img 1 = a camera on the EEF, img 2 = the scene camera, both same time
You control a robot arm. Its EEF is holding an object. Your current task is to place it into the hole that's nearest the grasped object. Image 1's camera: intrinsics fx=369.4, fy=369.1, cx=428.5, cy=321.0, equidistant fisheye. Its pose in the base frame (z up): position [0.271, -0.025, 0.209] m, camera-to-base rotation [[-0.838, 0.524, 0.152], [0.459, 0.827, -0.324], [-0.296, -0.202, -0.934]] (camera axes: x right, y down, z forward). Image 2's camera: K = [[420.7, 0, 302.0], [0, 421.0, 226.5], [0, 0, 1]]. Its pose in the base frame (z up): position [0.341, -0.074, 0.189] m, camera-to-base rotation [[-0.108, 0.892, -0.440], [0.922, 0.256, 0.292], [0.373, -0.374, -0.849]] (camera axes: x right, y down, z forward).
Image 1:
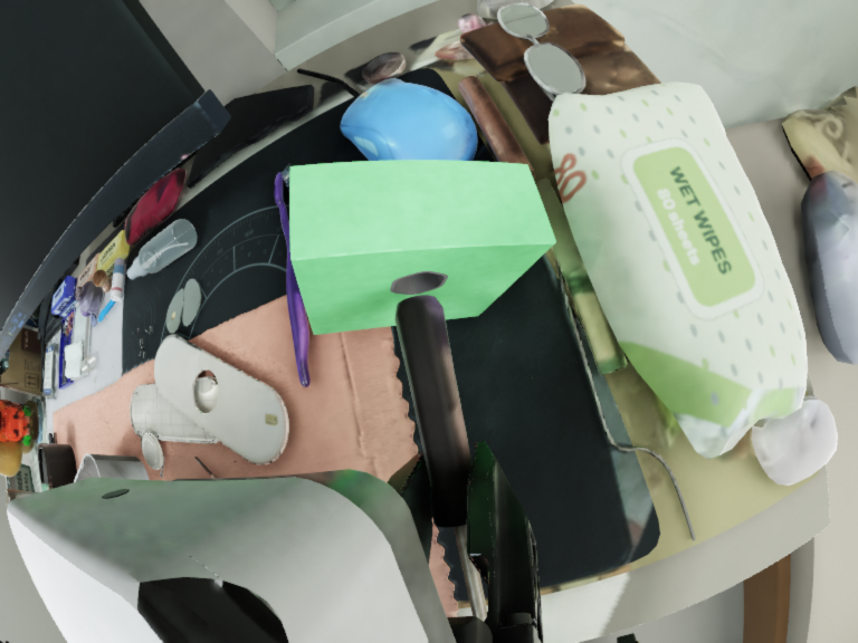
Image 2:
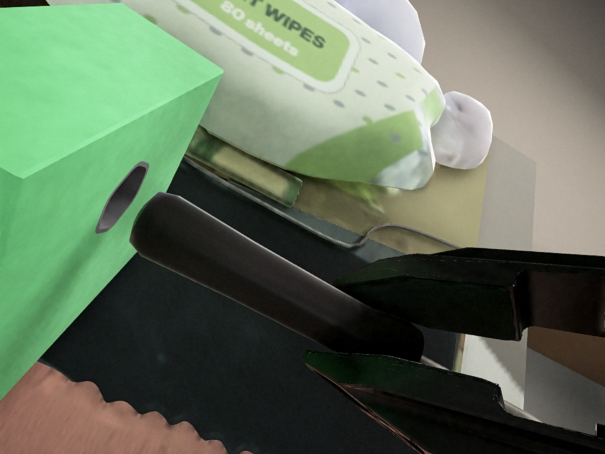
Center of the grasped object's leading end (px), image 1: [416, 299]
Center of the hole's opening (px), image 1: [418, 283]
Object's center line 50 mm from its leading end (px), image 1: [441, 427]
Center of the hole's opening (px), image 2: [123, 197]
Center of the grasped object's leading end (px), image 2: [141, 214]
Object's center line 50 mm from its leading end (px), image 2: [301, 300]
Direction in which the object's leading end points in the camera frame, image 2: [-0.86, -0.49, -0.13]
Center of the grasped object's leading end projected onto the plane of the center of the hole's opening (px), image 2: [119, 201]
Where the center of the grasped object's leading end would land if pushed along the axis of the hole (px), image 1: [413, 284]
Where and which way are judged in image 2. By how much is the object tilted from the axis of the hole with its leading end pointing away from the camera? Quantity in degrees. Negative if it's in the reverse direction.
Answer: 1
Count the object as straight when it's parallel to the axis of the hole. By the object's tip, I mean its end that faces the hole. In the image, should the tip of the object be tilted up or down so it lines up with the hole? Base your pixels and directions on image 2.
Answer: up
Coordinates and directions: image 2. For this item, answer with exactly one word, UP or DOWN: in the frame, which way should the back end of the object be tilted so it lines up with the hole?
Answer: DOWN
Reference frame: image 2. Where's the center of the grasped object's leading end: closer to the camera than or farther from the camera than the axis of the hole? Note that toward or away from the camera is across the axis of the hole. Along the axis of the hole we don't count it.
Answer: Closer
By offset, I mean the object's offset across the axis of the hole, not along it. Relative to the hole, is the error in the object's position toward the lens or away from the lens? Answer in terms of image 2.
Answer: Toward the lens
